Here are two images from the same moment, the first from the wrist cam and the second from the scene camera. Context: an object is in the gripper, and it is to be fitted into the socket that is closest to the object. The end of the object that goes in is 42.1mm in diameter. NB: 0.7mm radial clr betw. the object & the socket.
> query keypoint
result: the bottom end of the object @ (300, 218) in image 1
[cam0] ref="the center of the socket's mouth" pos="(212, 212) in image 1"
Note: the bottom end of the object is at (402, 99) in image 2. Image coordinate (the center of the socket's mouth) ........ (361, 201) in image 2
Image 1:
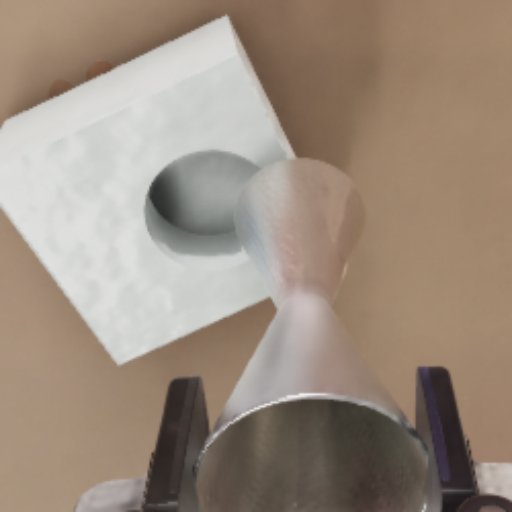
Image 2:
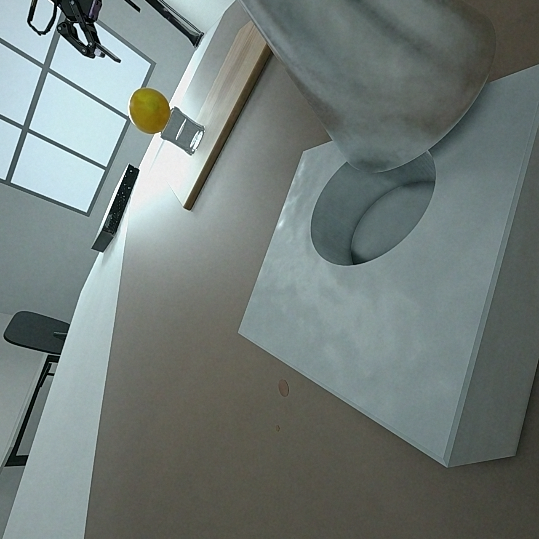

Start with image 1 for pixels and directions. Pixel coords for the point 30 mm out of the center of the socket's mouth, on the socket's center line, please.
(216, 257)
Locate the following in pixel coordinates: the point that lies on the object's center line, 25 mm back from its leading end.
(302, 257)
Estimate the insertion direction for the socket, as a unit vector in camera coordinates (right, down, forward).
[-0.17, -0.49, 0.85]
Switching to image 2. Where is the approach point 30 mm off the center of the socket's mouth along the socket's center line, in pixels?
(295, 147)
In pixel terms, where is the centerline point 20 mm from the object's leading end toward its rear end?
(356, 52)
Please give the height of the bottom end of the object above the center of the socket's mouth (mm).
9
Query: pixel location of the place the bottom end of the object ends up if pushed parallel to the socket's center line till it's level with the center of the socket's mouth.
(417, 120)
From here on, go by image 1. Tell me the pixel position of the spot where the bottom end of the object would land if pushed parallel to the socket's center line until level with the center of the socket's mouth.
(296, 206)
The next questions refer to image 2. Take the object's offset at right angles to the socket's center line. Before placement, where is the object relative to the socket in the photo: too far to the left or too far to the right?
It's too far to the right.
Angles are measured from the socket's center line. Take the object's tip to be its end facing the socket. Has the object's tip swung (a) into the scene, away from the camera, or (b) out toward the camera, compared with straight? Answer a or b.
a
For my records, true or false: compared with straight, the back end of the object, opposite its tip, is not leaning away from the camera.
True
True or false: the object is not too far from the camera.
False
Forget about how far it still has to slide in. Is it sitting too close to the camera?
No
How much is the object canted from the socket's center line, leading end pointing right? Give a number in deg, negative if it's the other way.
6
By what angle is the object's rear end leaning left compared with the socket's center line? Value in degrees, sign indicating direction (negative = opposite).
6
